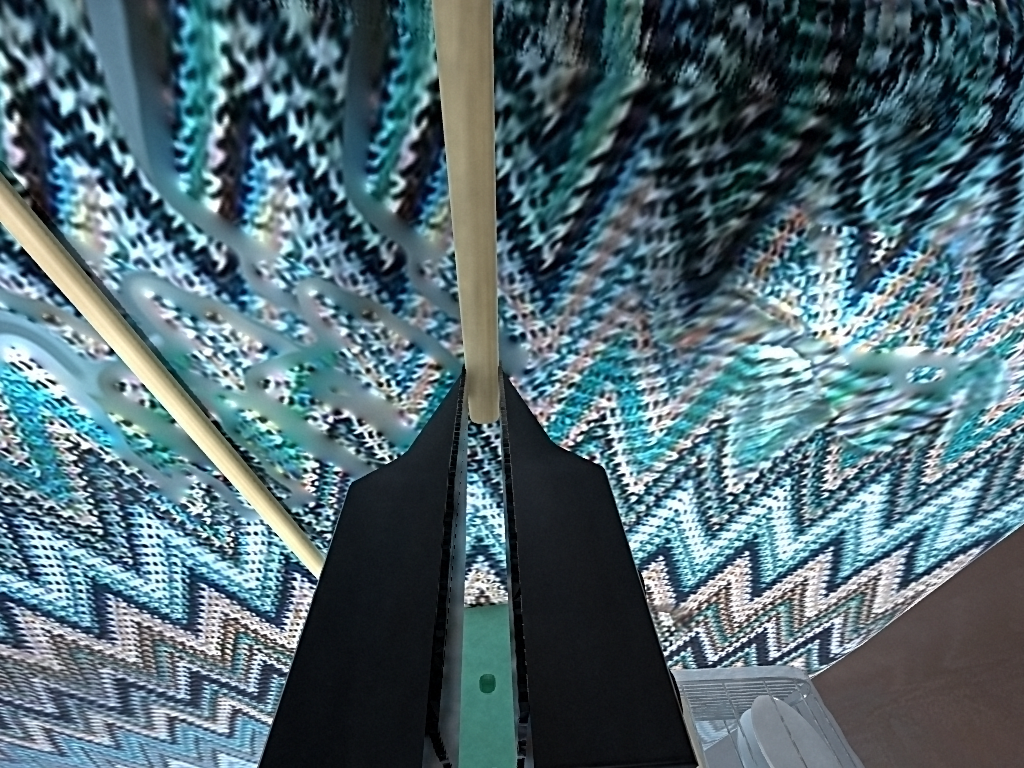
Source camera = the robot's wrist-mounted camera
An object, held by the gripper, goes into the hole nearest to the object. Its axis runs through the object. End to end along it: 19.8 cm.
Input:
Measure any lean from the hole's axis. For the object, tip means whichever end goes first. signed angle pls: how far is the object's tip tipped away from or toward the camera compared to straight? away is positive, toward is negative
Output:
+7°
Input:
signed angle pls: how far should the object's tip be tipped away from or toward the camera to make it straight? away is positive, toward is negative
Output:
-7°
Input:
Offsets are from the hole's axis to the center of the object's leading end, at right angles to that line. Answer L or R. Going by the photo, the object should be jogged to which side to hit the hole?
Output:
L
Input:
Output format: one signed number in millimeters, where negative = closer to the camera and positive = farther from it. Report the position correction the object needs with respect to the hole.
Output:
7
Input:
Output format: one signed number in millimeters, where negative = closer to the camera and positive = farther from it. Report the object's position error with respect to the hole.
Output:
-7
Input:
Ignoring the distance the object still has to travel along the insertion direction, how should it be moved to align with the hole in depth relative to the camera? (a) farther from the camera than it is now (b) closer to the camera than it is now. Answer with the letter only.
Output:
a
